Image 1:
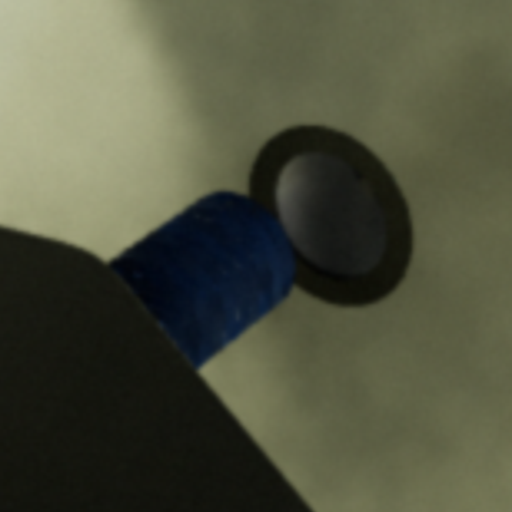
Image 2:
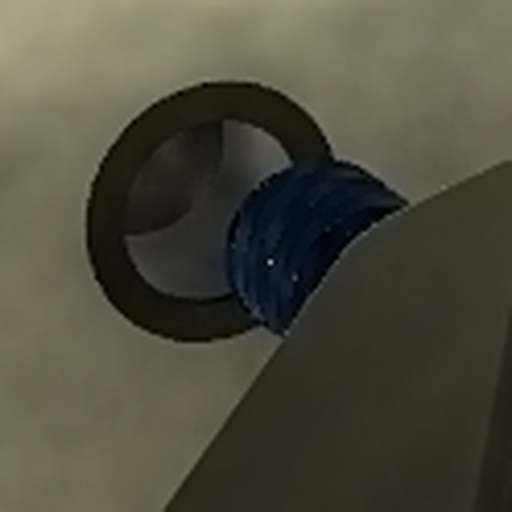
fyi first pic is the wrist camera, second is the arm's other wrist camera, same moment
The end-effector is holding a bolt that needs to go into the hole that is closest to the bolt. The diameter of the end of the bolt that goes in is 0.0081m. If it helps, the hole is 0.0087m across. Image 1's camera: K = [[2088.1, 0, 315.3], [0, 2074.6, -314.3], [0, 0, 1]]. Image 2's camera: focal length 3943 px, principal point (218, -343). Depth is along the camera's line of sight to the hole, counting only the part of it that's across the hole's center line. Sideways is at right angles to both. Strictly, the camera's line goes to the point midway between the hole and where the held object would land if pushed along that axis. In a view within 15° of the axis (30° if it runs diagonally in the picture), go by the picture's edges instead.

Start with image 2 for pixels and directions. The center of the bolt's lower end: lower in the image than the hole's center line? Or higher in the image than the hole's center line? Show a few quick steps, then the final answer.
Leading end at (306, 241), hole at (214, 212)
Gap along the axis ≈ 8.3 mm
Pushed straight in, it lands at (238, 184)
Its miss has a component of 25.7 px toward the top of the picture
Scale that way ≈ 20.61 px/mm
Offset = 25.7 / 20.61 = 1.2 mm
Answer: higher
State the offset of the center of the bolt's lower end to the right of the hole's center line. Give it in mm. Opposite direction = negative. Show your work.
Leading end at (306, 241), hole at (214, 212)
Gap along the axis ≈ 8.3 mm
Pushed straight in, it lands at (238, 184)
Its miss has a component of 24.1 px to the right
Scale that way ≈ 20.29 px/mm
Offset = 24.1 / 20.29 = 1.2 mm
Answer: 1.2
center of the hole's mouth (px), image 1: (328, 216)
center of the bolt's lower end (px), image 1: (240, 249)
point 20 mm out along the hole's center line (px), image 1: (149, 356)
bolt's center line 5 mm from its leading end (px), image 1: (195, 283)
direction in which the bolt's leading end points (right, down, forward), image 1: [0.52, -0.18, 0.84]
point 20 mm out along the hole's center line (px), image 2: (389, 363)
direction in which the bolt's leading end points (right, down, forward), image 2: [-0.38, -0.19, 0.91]
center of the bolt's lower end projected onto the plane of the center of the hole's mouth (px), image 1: (309, 197)
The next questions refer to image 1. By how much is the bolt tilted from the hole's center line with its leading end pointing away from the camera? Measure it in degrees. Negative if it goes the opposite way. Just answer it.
1
